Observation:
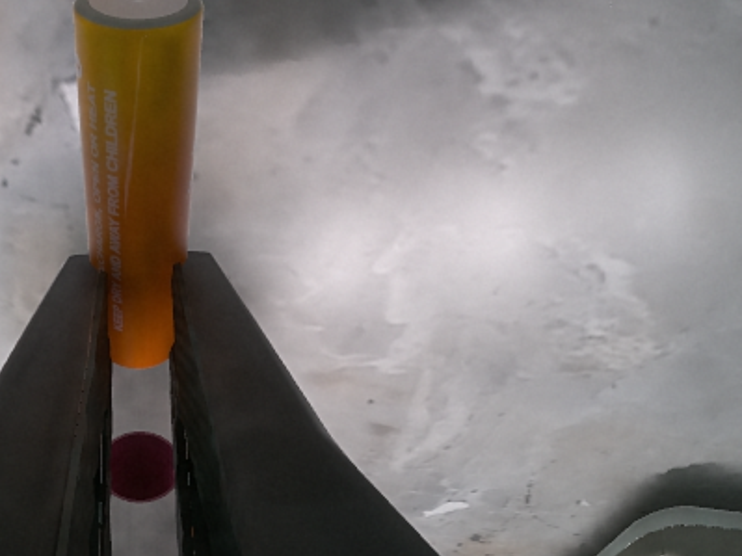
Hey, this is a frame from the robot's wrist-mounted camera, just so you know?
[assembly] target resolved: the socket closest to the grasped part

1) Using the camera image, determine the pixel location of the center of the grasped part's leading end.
(138, 342)
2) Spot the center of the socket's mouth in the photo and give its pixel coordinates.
(139, 466)
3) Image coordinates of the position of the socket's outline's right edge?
(179, 465)
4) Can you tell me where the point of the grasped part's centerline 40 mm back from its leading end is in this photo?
(138, 43)
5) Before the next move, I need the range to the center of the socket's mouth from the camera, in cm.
10.1 cm
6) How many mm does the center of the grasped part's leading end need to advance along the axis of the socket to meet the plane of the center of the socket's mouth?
26.0 mm
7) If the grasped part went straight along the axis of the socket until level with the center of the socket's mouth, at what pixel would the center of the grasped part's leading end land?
(140, 453)
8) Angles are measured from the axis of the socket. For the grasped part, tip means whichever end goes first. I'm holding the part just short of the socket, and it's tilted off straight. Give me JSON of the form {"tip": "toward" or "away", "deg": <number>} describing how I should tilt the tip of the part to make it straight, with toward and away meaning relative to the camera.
{"tip": "toward", "deg": 4}
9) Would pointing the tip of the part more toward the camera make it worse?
No
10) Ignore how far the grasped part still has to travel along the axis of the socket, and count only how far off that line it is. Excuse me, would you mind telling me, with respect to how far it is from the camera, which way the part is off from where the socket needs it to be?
Too far from the camera
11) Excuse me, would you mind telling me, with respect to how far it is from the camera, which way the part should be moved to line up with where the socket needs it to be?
Nearer the camera
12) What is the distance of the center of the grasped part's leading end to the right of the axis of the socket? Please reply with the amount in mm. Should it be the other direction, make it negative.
+0.1
